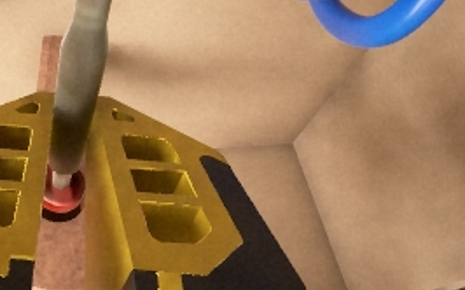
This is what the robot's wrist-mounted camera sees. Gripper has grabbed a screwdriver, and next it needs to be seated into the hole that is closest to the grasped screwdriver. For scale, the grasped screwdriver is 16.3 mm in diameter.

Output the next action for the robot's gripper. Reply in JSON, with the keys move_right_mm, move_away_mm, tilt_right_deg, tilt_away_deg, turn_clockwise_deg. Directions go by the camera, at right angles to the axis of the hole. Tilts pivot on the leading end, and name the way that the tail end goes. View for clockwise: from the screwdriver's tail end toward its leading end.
{"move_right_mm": -0.3, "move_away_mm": 0.3, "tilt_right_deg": 1, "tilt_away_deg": -3, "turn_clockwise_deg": 0}
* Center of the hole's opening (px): [57, 194]
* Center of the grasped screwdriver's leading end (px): [59, 190]
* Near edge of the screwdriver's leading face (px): [54, 212]
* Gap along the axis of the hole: 4 mm
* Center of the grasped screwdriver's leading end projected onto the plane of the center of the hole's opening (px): [58, 195]
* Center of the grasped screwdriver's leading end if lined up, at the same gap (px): [58, 189]
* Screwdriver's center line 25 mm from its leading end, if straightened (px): [66, 156]
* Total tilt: 3°
